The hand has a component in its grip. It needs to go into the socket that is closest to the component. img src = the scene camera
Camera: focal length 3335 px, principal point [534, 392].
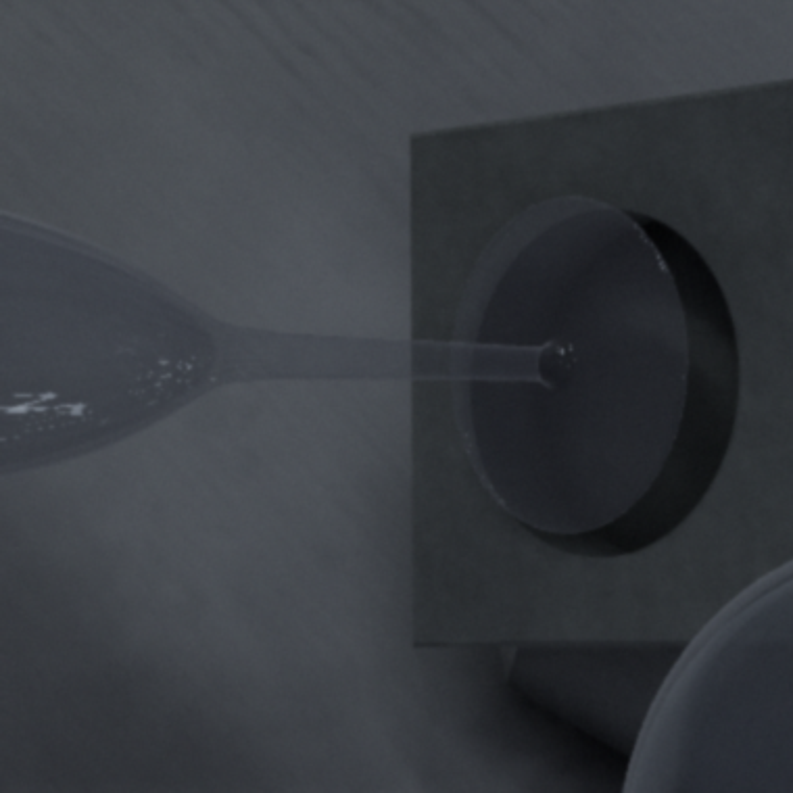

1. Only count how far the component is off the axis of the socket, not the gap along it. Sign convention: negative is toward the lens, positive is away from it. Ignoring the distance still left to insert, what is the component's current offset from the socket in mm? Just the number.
2.6
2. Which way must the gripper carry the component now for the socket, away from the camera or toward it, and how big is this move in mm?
Toward the camera, 2.6 mm.
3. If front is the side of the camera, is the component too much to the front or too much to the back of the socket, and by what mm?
Too much to the back, 2.6 mm.
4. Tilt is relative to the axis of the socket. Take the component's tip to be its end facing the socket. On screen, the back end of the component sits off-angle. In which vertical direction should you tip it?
Up
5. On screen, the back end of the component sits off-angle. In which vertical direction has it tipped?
Down
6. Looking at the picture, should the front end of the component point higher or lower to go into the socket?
lower
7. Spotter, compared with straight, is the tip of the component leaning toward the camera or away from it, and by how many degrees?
Toward the camera, 5°
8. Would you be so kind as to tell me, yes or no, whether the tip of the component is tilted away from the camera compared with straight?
No
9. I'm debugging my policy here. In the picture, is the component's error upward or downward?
Upward
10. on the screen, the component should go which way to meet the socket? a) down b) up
a
